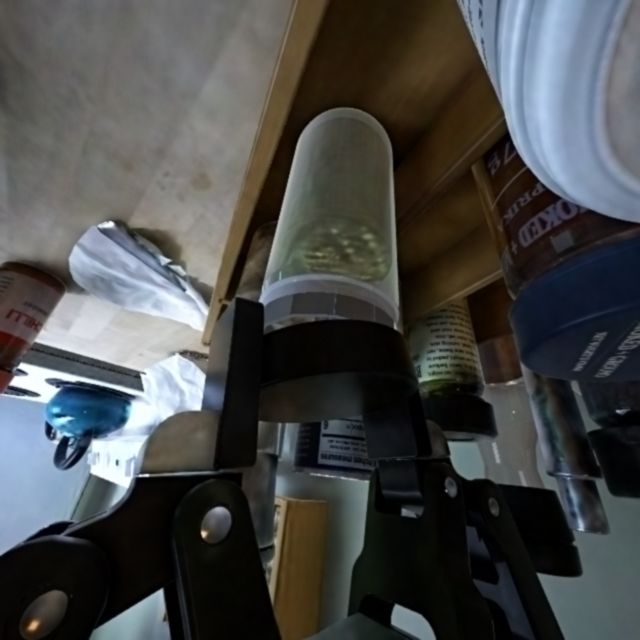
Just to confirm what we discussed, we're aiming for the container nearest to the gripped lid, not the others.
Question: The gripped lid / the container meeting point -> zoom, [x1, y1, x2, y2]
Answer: [140, 210, 450, 520]
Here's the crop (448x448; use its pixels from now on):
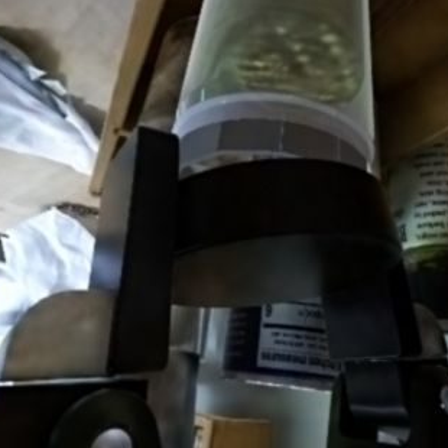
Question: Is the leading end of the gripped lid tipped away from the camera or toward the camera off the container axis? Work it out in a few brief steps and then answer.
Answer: If it were straight, the gripped lid would be seen about 70° from end-on
It's seen about 68° from end-on
Its back end leans 70 - 68 = 2° toward the camera, so its leading end points away from the camera
So: Away
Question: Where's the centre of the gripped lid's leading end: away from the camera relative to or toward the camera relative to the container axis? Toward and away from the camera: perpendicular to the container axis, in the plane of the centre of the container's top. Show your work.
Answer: Leading end at (263, 219), container at (266, 200)
Gap along the axis ≈ 6.0 mm
Pushed straight on, it lands at (266, 193)
Its miss has a component of 6.6 px toward the camera
Scale that way ≈ 1.83 px/mm
Offset = 6.6 / 1.83 = 3.6 mm
So: Toward
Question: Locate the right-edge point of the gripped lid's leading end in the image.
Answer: (380, 209)
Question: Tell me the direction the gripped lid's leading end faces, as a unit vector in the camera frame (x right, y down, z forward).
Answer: [-0.11, -0.85, 0.51]
